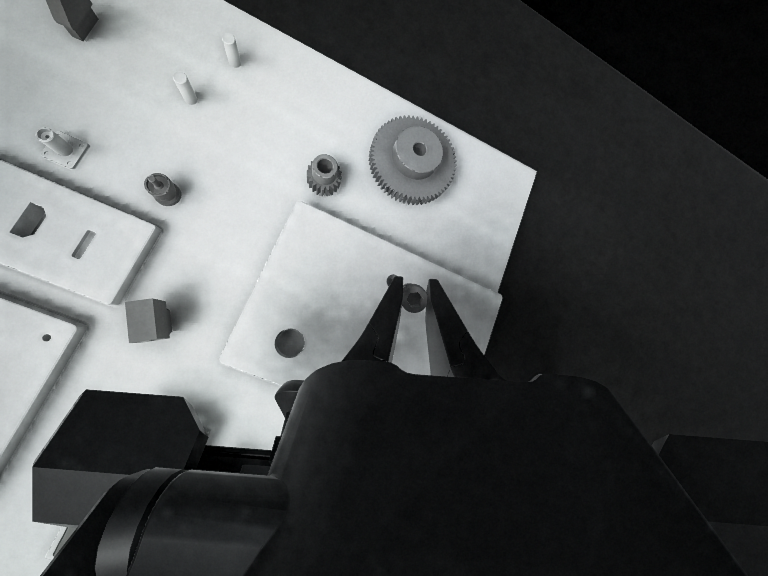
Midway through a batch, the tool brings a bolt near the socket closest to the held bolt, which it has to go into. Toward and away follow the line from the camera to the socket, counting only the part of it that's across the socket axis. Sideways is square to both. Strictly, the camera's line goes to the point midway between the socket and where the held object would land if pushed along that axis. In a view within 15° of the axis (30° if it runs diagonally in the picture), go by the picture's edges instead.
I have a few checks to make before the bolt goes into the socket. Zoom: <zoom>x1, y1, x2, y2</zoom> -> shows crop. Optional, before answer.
<zoom>350, 220, 450, 320</zoom>
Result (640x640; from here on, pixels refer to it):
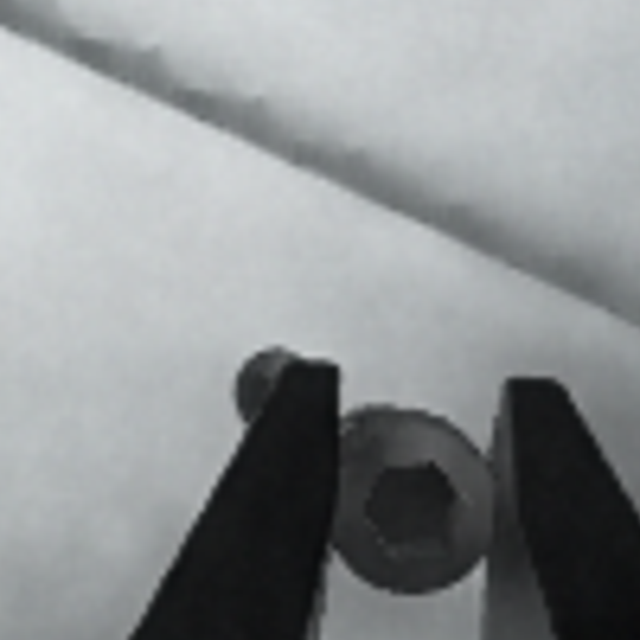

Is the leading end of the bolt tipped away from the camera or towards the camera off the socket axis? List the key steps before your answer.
Leading end at (375, 449)
20 mm back along its center line: (401, 490)
If it were straight, that would be at (452, 416)
The difference has a component of 74.3 px towards the camera
At about 12.41 px/mm, that's 74.3 / 12.41 = 6.0 mm
Its rear end leans asin(6.0 / 20) = 17° that way, so its leading end points away from the camera
So: Away

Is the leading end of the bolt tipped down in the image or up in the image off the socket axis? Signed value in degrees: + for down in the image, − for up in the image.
-9

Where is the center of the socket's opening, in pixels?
(279, 393)

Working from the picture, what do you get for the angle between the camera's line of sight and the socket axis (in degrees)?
17 deg

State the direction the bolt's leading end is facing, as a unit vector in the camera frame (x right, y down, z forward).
[-0.02, -0.15, 0.99]

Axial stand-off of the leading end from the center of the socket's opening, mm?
30.4 mm

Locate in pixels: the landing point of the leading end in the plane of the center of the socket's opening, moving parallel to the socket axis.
(286, 487)
